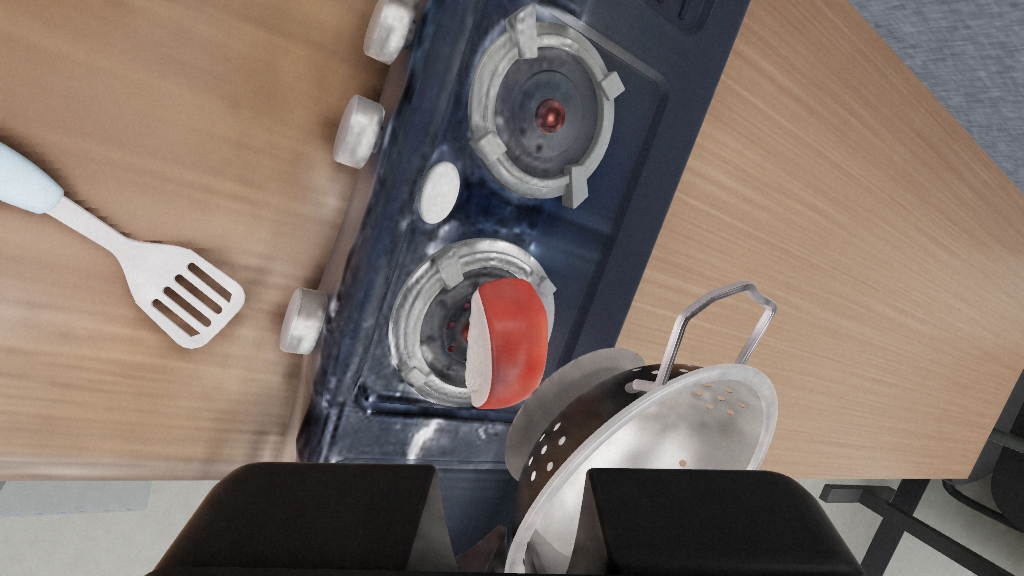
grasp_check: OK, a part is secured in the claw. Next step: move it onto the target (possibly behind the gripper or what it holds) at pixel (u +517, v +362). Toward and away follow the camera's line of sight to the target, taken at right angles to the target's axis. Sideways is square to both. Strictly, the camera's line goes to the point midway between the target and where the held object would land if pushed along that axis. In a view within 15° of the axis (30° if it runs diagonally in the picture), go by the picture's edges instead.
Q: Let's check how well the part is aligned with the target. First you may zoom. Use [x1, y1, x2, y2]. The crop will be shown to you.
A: [460, 280, 700, 520]
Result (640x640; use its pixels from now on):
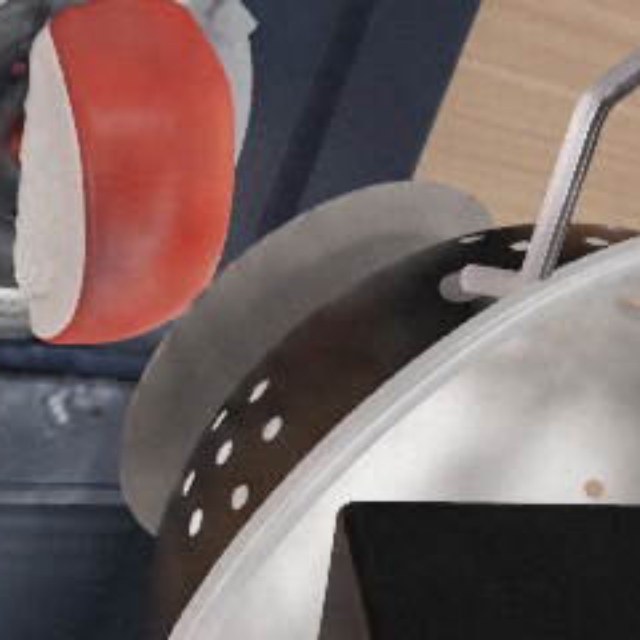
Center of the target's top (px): (154, 220)
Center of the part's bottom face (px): (321, 371)
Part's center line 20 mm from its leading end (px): (417, 482)
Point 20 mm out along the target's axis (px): (221, 277)
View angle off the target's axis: 38°
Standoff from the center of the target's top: 40 mm
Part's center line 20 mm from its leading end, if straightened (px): (419, 456)
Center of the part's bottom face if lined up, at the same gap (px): (302, 347)
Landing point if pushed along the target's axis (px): (172, 242)
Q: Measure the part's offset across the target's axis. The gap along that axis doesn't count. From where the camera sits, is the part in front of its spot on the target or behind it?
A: behind
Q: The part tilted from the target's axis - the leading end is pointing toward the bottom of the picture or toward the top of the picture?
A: Up
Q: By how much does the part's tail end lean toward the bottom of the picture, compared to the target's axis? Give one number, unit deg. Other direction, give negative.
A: 7
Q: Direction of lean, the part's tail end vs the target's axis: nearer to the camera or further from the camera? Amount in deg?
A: Further, 9°
